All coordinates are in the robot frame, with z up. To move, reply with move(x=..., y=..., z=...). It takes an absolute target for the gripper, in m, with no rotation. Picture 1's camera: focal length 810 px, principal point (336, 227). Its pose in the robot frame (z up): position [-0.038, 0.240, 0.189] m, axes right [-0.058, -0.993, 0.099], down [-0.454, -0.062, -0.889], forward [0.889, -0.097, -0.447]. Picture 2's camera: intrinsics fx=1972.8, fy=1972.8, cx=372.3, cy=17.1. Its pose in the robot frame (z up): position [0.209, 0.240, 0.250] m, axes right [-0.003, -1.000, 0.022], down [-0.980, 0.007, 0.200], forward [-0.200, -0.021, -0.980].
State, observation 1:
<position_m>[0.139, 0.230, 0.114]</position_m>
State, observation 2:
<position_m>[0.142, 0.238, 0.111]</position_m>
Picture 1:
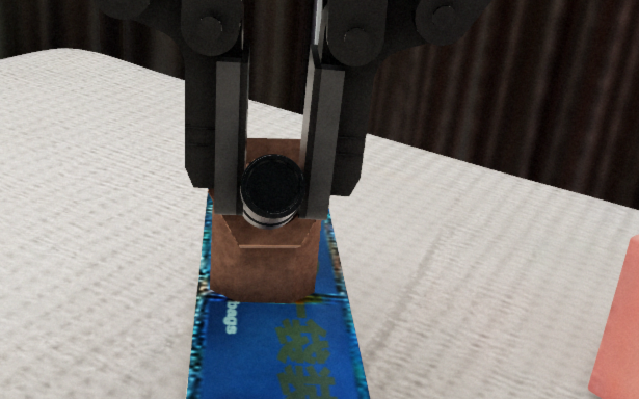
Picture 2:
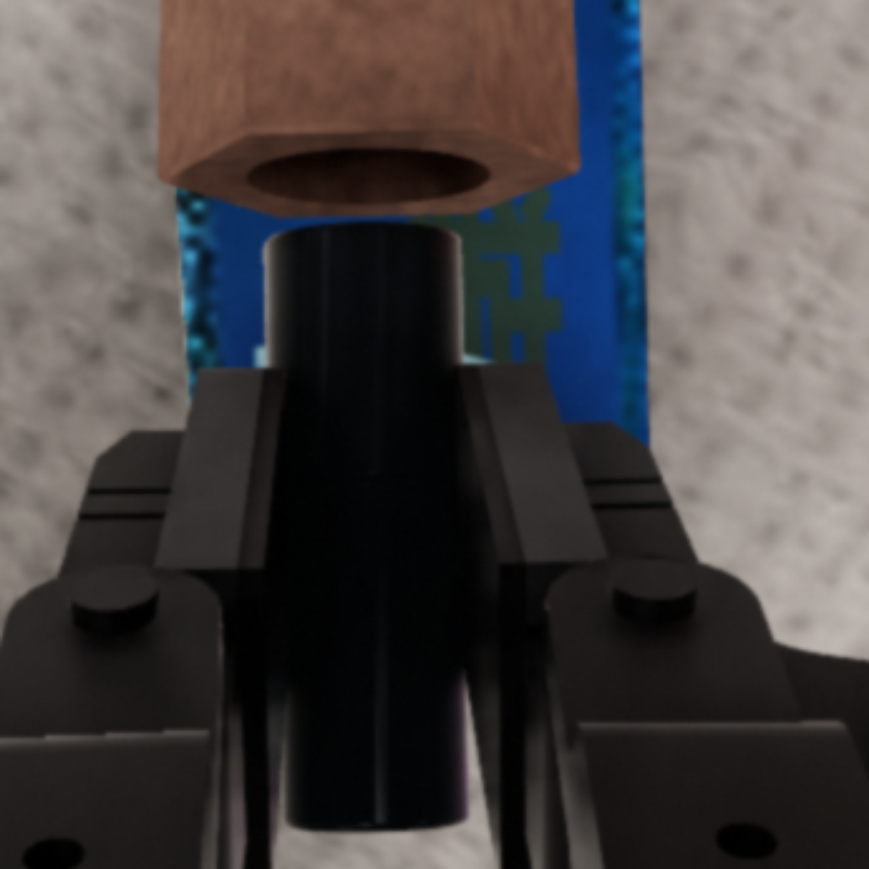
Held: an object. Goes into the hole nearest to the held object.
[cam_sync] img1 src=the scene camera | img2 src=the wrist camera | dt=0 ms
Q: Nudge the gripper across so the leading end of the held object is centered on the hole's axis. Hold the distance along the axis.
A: move(x=0.143, y=0.237, z=0.113)
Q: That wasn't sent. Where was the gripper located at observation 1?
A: [0.139, 0.230, 0.114]
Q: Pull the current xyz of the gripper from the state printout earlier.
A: [0.142, 0.238, 0.111]
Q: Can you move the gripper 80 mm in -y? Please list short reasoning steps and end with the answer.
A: Now at [0.142, 0.238, 0.111]
Move by [0.000, -0.080, 0.000]
x: 0.142 + 0.000 = 0.142
y: 0.238 - 0.080 = 0.158
z: 0.111 + 0.000 = 0.111
Answer: move(x=0.142, y=0.158, z=0.111)
